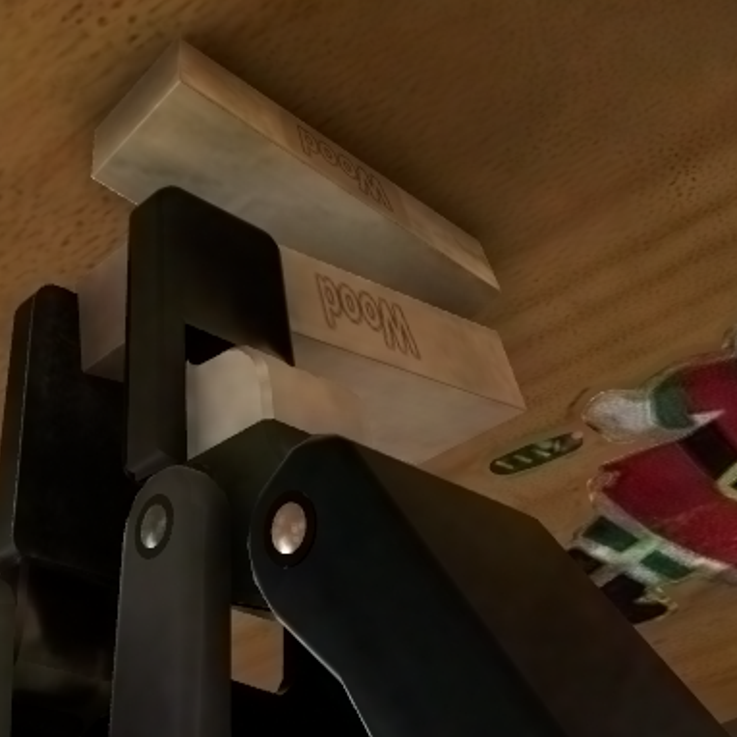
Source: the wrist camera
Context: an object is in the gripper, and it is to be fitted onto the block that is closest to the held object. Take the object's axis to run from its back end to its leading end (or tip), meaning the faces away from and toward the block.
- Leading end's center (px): (302, 308)
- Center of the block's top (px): (304, 238)
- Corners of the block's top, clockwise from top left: (179, 76), (506, 292), (408, 372), (86, 178)
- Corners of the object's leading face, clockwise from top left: (72, 283), (175, 201), (498, 330), (395, 387)
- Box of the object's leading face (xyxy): [72, 201, 498, 387]
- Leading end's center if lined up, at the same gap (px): (316, 294)
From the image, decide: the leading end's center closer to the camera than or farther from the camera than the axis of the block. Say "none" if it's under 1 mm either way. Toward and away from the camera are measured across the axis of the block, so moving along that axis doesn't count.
Farther
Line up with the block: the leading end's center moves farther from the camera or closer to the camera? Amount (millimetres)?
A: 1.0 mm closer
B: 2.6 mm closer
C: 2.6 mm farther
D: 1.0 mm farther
B
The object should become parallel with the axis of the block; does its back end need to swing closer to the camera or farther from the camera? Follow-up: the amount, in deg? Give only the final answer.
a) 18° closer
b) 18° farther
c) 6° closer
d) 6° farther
a
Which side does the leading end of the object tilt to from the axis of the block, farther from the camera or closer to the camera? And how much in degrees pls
18° closer
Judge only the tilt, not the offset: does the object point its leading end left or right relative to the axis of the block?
Left
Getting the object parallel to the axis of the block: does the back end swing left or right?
Left
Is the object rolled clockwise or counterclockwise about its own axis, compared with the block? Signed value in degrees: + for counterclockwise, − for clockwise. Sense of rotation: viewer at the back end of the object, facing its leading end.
-1
